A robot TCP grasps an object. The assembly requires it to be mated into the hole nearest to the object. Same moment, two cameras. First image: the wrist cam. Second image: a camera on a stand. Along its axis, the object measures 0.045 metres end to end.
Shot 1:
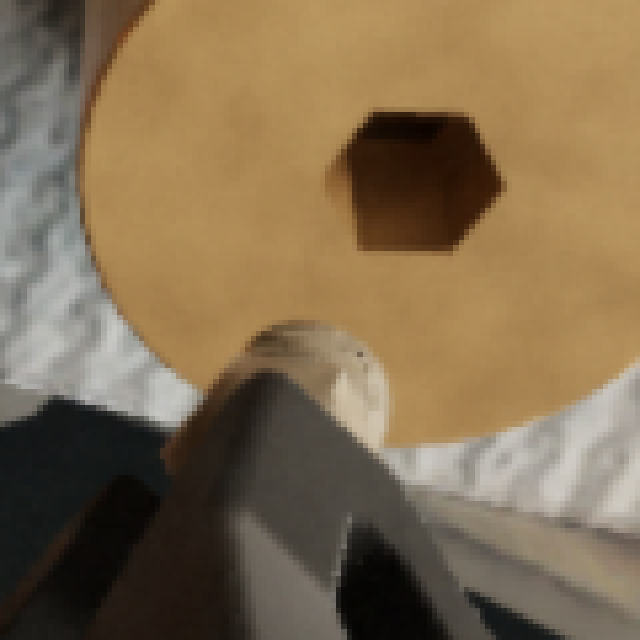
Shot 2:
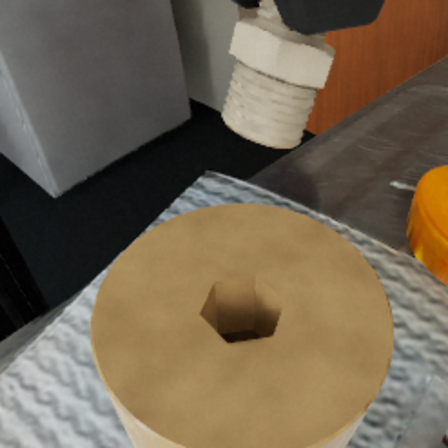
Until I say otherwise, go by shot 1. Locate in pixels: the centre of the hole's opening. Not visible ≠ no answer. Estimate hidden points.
x=412, y=183

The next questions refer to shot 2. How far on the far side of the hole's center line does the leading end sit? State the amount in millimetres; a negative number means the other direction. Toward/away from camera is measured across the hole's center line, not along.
+10.8

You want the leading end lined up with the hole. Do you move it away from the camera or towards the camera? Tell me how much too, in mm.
towards, 10.8 mm

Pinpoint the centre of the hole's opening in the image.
x=242, y=307

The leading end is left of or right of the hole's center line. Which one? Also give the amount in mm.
right, 3.5 mm

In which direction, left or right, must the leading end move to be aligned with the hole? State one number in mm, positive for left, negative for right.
+3.5

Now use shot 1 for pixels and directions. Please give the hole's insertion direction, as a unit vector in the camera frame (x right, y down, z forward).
[-0.03, -0.47, 0.88]

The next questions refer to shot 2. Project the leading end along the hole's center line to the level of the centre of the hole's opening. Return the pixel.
x=260, y=267

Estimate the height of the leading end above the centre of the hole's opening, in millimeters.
33.9 mm

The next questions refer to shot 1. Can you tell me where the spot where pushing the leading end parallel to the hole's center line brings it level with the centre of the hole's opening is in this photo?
x=292, y=173

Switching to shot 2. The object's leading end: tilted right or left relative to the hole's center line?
left

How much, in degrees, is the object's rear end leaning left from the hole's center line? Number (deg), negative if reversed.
-19

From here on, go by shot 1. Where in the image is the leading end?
x=311, y=396

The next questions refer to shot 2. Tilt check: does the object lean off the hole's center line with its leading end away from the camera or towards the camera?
towards

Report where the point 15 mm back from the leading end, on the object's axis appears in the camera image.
x=286, y=44

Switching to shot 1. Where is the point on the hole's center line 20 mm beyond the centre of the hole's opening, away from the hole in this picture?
x=432, y=307

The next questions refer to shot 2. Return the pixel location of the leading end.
x=260, y=130

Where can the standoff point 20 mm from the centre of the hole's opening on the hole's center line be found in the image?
x=242, y=236
